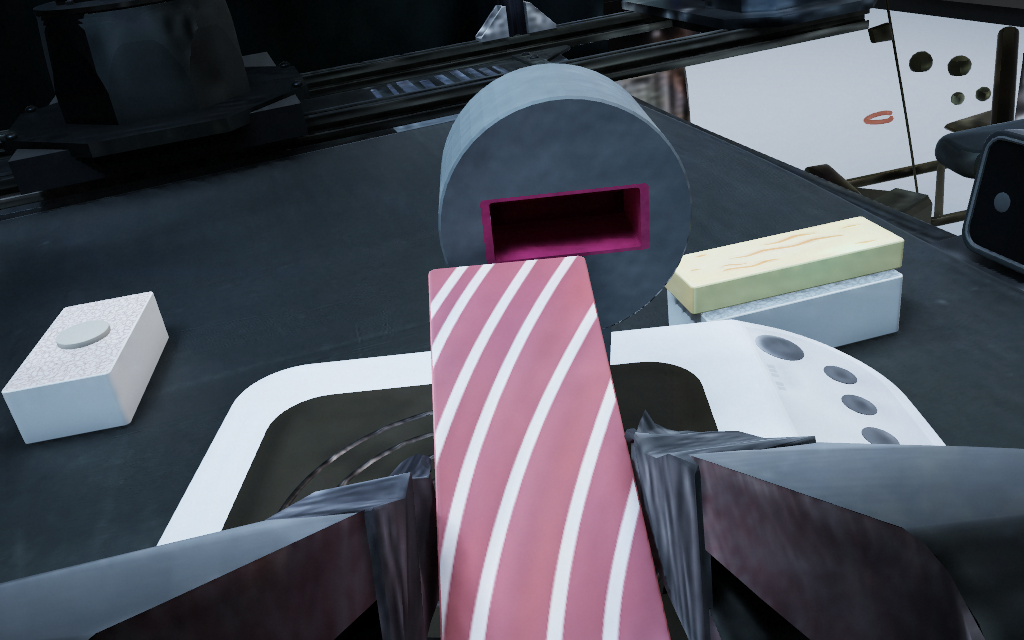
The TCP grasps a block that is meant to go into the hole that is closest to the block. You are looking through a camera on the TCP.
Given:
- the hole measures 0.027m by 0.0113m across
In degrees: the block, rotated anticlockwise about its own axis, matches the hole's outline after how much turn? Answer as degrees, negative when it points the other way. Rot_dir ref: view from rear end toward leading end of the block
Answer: +1
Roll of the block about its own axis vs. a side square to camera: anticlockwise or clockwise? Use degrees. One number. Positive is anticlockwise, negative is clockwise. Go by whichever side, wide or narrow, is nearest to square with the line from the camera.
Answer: -2
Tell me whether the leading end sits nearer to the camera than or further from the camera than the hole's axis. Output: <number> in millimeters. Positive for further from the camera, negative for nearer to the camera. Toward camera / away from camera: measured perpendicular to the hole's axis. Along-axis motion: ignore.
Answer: +0.6
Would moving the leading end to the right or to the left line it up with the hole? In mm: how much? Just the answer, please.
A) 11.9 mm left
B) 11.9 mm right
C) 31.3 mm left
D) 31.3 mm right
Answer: B
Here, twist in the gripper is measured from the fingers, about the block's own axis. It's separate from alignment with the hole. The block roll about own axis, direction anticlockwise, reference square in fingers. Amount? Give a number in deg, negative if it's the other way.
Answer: -3
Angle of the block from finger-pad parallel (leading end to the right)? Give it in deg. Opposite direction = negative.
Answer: -3
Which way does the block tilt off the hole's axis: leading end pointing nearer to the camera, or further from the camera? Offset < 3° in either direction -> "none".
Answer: Nearer
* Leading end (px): [507, 282]
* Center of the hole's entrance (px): [566, 225]
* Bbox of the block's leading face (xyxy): [427, 251, 584, 311]
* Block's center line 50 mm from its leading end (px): [542, 550]
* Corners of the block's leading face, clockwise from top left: [427, 268], [584, 251], [584, 295], [434, 311]
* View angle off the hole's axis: 22°
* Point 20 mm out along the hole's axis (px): [580, 269]
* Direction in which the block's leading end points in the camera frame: [-0.09, -0.68, 0.72]
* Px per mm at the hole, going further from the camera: 5.2
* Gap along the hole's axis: 17.5 mm
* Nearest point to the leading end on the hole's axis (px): [578, 263]
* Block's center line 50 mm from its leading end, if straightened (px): [531, 465]
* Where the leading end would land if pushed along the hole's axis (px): [502, 242]
